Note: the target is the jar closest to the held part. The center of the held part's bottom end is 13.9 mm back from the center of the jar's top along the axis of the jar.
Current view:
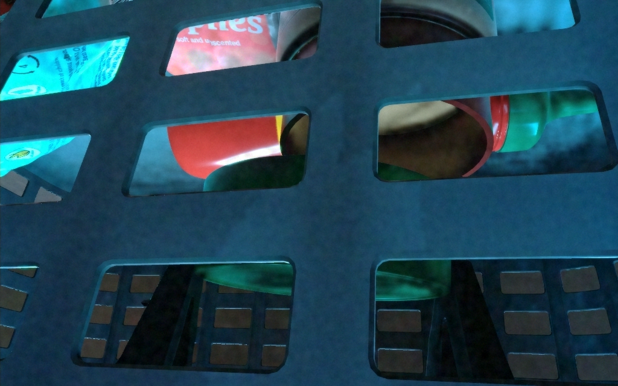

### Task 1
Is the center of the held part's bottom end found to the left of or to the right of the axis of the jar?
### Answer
left

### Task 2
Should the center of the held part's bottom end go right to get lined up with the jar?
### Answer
yes

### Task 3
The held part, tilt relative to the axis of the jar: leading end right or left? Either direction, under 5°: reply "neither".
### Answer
neither

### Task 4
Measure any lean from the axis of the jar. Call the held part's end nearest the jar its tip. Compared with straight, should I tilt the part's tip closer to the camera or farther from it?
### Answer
Farther from the camera.

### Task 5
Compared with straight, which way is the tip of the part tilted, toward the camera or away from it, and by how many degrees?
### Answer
Toward the camera, 7.2°

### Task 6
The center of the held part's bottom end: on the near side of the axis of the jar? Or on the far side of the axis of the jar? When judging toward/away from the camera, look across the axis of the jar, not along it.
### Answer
far side

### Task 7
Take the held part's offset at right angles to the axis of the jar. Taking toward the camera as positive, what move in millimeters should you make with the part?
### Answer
2.9 mm
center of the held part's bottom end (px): (326, 200)
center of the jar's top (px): (383, 152)
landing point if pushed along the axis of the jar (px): (328, 156)
